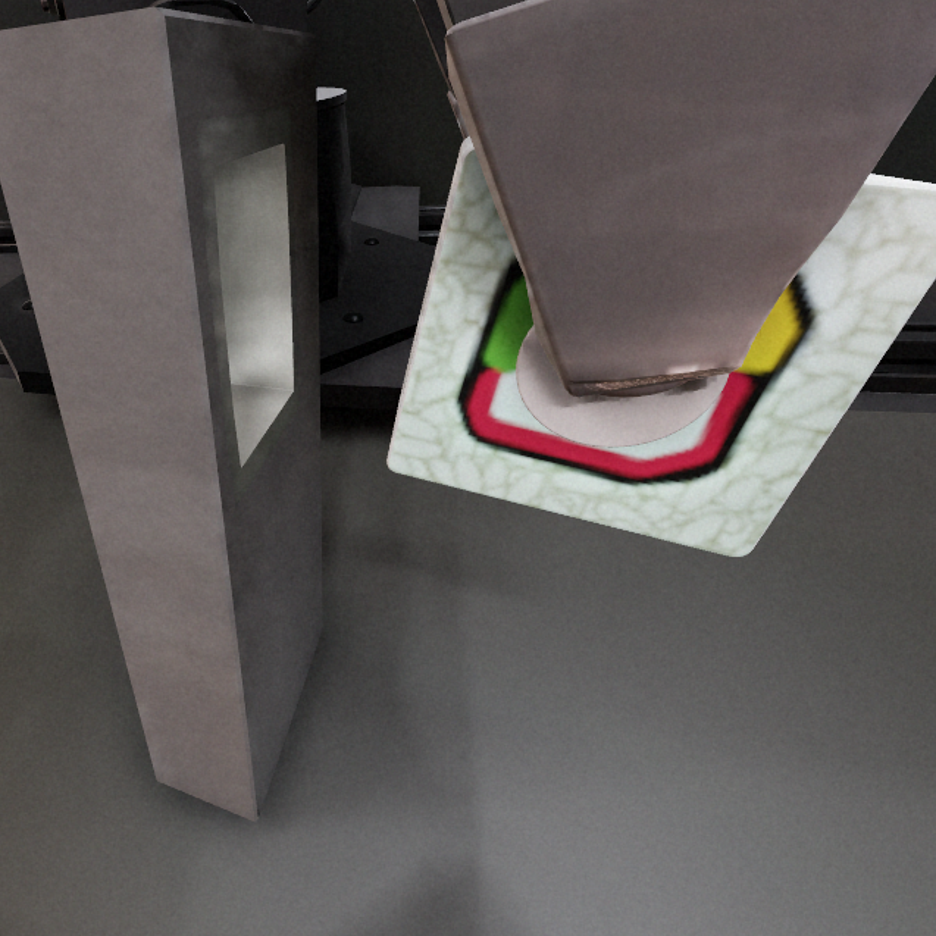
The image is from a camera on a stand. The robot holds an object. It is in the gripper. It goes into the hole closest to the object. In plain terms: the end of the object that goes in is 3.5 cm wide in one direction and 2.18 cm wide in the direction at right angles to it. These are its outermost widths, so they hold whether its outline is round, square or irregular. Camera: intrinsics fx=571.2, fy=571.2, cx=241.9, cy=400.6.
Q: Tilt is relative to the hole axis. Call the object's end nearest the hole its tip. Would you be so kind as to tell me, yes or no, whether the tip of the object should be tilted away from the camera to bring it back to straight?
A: Yes

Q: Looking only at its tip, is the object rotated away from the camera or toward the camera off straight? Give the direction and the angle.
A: Toward the camera, 6°

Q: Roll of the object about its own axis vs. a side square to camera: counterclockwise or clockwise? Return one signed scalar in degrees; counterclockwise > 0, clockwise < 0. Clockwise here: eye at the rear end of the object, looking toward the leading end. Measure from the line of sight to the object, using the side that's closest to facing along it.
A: +16

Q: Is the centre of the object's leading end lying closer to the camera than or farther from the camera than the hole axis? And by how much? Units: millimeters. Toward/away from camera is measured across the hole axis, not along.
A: 1 mm farther

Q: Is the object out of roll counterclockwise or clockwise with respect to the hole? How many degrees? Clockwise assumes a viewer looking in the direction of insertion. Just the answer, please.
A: 3 degrees clockwise

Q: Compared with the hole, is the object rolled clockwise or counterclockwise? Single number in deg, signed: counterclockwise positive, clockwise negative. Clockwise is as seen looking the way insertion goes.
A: -3

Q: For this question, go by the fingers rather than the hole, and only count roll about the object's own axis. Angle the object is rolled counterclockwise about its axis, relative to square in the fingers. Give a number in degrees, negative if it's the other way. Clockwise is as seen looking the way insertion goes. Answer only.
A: +3

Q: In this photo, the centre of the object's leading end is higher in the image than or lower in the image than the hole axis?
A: higher

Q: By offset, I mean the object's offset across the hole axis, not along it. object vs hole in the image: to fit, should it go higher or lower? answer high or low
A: low

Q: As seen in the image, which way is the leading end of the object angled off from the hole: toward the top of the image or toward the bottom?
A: top

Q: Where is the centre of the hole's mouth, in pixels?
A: (262, 305)

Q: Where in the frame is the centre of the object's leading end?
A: (424, 300)

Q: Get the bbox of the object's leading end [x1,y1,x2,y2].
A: [384, 132, 465, 470]

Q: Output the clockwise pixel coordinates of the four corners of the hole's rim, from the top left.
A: (210, 167), (285, 142), (294, 389), (239, 471)

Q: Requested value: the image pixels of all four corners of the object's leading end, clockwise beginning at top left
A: (464, 132), (465, 140), (384, 470), (400, 394)

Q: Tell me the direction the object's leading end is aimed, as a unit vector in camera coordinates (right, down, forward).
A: [-0.94, -0.22, 0.25]

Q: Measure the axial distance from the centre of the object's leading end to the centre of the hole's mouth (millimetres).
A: 20

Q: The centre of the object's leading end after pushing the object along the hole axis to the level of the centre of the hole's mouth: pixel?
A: (264, 291)
